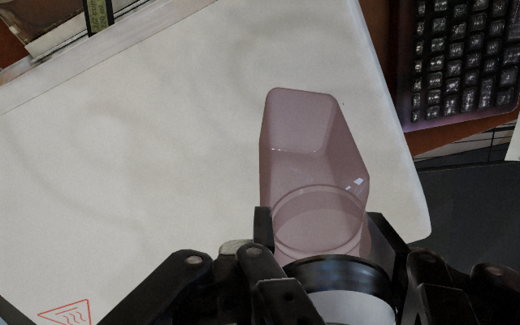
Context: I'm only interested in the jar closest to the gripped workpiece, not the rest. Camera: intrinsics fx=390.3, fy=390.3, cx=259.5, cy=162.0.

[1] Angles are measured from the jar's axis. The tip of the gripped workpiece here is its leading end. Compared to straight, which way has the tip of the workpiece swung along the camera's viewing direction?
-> Toward the camera

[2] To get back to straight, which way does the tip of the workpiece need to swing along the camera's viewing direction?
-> Away from the camera

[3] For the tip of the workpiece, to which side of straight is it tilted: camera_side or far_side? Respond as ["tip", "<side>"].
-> ["tip", "camera_side"]

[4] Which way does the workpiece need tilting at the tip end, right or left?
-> Left

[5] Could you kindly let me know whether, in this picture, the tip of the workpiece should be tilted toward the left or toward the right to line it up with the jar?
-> The tip should be tilted toward the left.

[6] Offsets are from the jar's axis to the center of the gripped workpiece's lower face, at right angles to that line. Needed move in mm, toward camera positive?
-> 7.8 mm

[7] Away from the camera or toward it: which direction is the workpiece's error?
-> Away from the camera.

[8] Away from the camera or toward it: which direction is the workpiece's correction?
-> Toward the camera.
